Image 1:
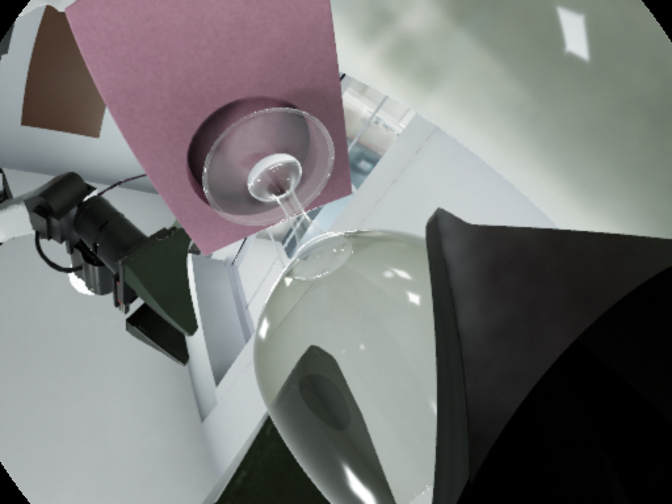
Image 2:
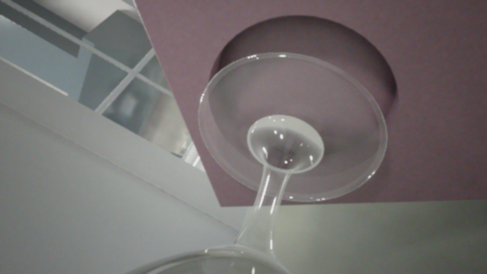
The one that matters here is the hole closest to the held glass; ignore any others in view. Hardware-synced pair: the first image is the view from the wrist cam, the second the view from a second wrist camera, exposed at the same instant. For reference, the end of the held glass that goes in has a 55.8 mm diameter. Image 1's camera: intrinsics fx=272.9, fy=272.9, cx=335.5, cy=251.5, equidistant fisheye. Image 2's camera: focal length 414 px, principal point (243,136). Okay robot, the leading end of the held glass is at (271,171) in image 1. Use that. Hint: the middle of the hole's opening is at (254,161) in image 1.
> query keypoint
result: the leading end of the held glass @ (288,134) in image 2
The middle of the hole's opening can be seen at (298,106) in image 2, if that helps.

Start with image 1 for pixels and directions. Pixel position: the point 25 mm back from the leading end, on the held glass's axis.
(293,209)
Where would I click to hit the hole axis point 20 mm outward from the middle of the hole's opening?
(264,187)
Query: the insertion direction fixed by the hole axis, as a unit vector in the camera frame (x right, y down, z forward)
[-0.41, -0.71, 0.58]
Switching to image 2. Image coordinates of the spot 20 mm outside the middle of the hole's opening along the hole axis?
(288,147)
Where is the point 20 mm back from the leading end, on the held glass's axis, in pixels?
(273,182)
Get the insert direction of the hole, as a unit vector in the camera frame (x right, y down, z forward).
[0.23, -0.60, 0.77]
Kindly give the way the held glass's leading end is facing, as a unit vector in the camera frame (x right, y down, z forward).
[0.27, -0.64, 0.72]
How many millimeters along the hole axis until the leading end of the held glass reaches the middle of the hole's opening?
7.0 mm
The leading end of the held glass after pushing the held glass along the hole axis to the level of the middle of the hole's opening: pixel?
(291,120)
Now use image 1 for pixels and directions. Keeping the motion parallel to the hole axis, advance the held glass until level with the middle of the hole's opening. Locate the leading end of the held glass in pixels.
(267,163)
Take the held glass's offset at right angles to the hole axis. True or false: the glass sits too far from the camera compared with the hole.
True
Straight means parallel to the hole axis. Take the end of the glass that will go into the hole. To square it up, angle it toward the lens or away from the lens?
Away from the lens
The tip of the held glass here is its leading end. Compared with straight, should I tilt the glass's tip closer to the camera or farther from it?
Farther from the camera.
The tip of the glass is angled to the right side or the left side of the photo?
It is angled to the left side.
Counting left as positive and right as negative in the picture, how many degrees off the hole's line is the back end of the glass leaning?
-3.0°
